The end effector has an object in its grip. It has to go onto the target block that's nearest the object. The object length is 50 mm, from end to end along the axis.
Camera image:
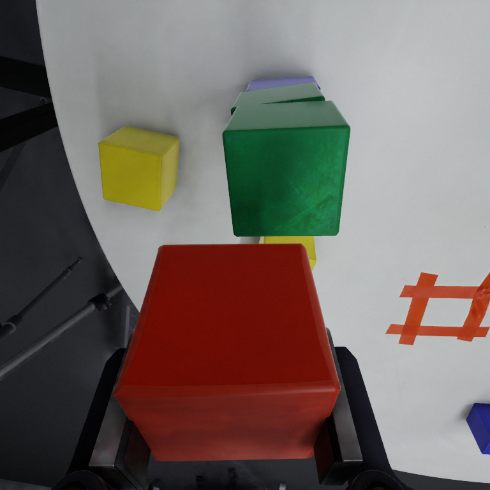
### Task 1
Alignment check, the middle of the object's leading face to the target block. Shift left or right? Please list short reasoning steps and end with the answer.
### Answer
Leading end at (234, 290), target block at (284, 188)
Gap along the axis ≈ 35.5 mm
Pushed straight on, it lands at (243, 239)
Its miss has a component of 36.0 px left
Scale that way ≈ 2.22 px/mm
Offset = 36.0 / 2.22 = 16.2 mm
Answer: right
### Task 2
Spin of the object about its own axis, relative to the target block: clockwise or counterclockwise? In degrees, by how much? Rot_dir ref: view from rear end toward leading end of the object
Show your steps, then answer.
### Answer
Across its leading end, its midline runs from (169, 291) to (298, 289)
Matched to the target block, that would run from (170, 294) to (299, 286)
So it's rolled about 4° clockwise
Answer: 4 deg clockwise
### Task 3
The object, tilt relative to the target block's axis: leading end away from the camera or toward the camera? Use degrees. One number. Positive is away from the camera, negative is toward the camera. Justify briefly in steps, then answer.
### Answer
If it were straight, the object would be seen about 44° from end-on
It's seen about 49° from end-on
Its rear end leans 49 - 44 = 5° away from the camera, so its leading end points toward the camera
Answer: -5
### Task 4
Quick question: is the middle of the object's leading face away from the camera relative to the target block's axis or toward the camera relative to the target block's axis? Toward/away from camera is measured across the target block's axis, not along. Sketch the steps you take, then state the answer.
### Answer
Leading end at (234, 290), target block at (284, 188)
Gap along the axis ≈ 35.5 mm
Pushed straight on, it lands at (243, 239)
Its miss has a component of 53.9 px away from the camera
Scale that way ≈ 1.94 px/mm
Offset = 53.9 / 1.94 = 27.8 mm
Answer: away
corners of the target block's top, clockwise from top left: (221, 131), (351, 125), (338, 237), (233, 238)
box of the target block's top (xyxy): [221, 125, 351, 238]
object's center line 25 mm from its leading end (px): (233, 349)
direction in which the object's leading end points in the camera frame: [-0.01, -0.65, 0.76]
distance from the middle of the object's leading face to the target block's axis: 32.2 mm
